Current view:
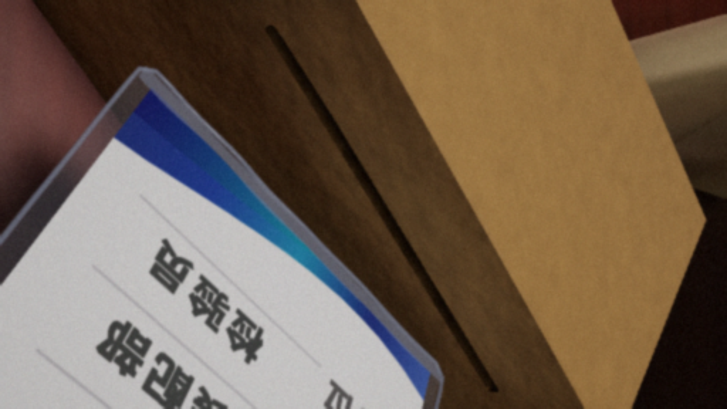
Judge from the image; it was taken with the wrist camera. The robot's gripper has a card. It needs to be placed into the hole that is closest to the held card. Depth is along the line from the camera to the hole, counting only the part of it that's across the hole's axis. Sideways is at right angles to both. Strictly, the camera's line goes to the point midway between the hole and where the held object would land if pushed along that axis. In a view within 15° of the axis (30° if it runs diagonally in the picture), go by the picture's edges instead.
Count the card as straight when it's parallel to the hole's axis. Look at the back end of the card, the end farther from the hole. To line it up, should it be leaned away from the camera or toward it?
Away
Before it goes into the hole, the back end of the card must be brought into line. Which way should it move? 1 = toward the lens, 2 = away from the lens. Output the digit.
2
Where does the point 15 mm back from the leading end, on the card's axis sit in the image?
x=280, y=302
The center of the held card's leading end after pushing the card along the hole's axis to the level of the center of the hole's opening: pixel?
x=335, y=201
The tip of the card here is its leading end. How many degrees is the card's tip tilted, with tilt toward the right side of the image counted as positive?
-13°
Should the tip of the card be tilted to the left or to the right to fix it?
The tip should be tilted to the right.
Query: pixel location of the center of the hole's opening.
x=393, y=227
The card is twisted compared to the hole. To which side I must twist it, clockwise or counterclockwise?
Clockwise
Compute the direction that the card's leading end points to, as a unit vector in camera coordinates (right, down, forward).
[0.24, -0.64, 0.73]
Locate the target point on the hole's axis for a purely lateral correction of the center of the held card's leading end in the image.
x=370, y=257
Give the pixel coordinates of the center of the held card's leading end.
x=310, y=230
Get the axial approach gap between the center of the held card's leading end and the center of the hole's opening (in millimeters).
7
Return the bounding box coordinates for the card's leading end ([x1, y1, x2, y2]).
[148, 66, 443, 365]
